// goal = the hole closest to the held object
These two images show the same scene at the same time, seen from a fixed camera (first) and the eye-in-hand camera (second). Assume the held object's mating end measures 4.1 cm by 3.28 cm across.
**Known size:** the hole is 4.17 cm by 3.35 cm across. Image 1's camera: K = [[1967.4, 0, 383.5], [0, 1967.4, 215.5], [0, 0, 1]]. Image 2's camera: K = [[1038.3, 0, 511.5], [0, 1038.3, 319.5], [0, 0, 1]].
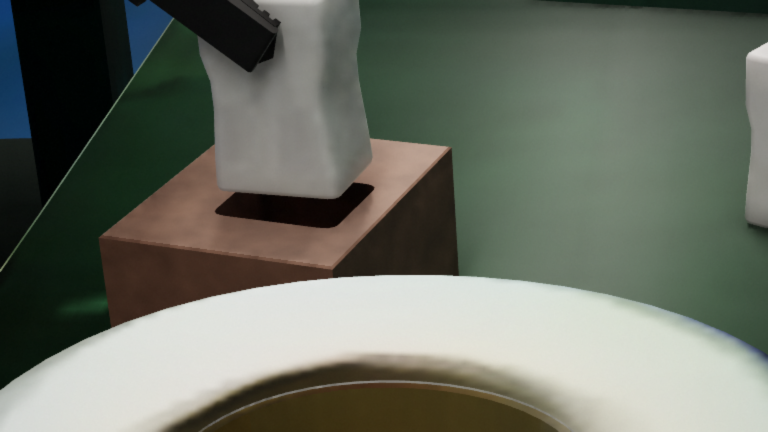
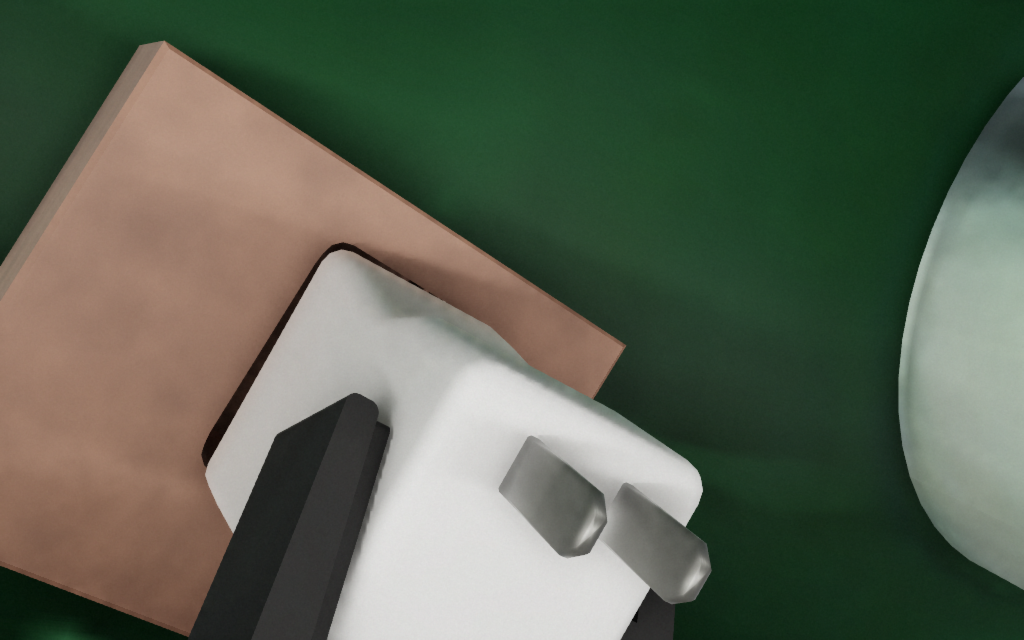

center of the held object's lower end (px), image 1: [296, 176]
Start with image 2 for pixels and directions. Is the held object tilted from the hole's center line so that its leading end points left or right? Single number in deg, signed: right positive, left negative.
+1
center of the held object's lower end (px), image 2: [355, 402]
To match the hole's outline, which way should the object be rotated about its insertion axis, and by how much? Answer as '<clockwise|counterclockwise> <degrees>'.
clockwise 3
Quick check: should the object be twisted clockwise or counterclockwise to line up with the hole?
clockwise
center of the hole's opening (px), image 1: [295, 199]
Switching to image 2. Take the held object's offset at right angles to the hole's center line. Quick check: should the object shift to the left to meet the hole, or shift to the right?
It should shift to the right.
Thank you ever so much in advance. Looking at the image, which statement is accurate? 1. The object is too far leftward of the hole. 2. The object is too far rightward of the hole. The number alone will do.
1
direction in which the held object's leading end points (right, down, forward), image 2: [-0.38, -0.24, 0.90]
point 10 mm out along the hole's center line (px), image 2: [368, 414]
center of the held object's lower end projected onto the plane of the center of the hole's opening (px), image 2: [344, 389]
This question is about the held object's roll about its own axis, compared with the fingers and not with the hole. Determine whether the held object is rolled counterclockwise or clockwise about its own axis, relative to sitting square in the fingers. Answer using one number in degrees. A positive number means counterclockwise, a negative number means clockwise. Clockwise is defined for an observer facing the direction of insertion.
+2
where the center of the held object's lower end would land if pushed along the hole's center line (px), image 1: [298, 197]
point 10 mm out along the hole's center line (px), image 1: [292, 169]
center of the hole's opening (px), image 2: [352, 395]
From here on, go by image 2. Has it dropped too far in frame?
No
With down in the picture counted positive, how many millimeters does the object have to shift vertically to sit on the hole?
1.1 mm
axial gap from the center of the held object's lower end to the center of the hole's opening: 7.0 mm
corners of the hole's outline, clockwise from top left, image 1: [210, 214], [259, 171], [378, 185], [333, 229]
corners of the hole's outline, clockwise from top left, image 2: [334, 233], [498, 334], [368, 545], [191, 462]
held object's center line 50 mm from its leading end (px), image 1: [279, 22]
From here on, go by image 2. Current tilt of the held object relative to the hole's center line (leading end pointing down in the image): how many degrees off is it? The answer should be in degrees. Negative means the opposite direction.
-1
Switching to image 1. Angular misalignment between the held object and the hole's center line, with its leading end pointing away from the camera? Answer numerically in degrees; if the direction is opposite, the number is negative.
-1
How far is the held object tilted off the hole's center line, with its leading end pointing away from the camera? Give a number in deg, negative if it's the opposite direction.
-1
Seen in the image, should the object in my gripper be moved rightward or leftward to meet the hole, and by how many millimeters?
Leftward, 1.0 mm
